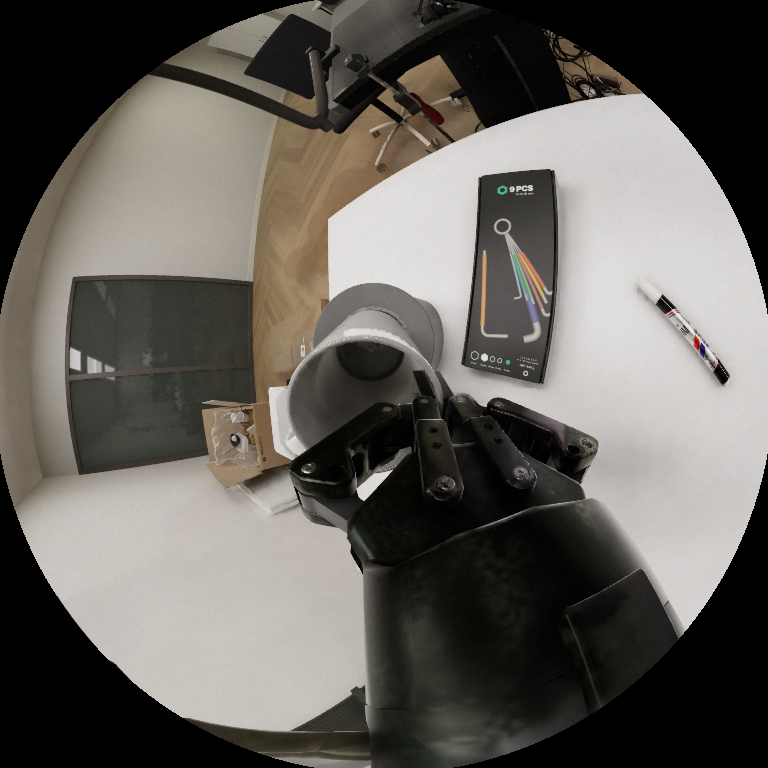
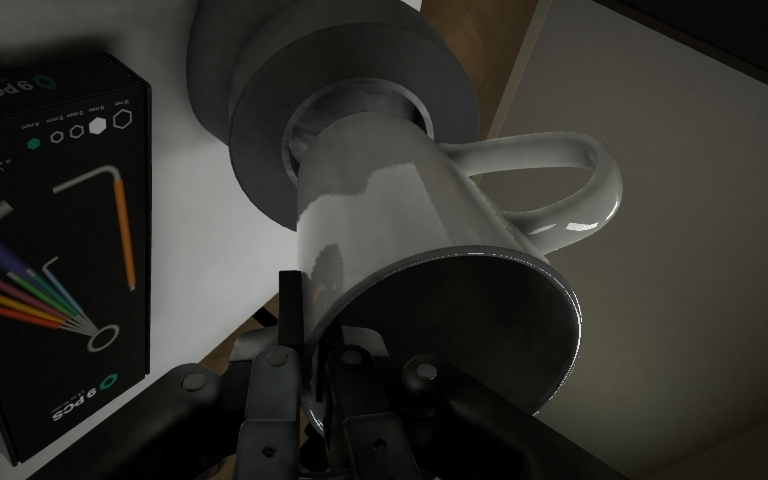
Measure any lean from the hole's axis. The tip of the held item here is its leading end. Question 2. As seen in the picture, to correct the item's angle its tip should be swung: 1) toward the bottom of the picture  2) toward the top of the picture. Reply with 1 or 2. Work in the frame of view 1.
1
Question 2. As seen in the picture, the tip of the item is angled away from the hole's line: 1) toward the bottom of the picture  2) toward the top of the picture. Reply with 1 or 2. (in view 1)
2
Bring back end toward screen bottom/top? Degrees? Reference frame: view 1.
Toward screen top, 11.7°
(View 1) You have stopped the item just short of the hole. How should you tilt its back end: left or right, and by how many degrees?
Left, 2.0°
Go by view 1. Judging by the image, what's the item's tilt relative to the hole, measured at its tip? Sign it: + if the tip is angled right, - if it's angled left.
-2.0°
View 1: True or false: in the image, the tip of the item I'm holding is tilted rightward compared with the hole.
False
